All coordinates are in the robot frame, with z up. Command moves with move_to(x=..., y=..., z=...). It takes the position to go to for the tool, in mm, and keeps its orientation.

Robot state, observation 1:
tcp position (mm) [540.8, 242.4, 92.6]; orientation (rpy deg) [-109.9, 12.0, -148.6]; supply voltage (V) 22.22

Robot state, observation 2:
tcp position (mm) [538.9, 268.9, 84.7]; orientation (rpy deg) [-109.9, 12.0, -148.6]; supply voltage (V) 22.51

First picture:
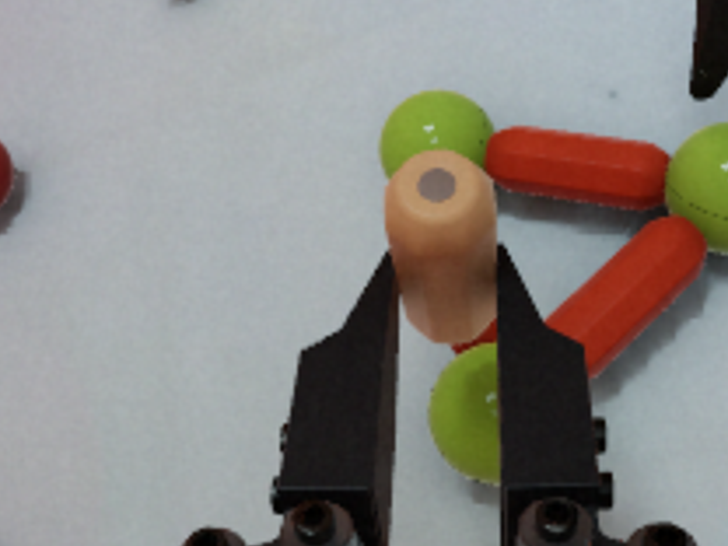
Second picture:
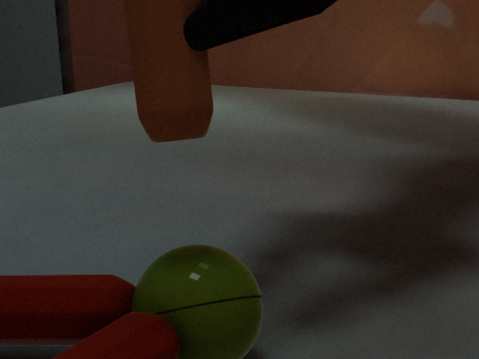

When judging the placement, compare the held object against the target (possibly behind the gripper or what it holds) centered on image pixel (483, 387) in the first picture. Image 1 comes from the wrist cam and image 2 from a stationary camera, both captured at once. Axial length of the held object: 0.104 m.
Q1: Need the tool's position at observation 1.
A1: [540.8, 242.4, 92.6]
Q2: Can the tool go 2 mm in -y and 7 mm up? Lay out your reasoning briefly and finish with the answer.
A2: Now at [538.9, 268.9, 84.7]
Move by [0.0, -2.0, 7.0]
x: 538.9 + 0.0 = 538.9
y: 268.9 - 2.0 = 266.9
z: 84.7 + 7.0 = 91.7
=> move_to(x=538.9, y=266.9, z=91.7)
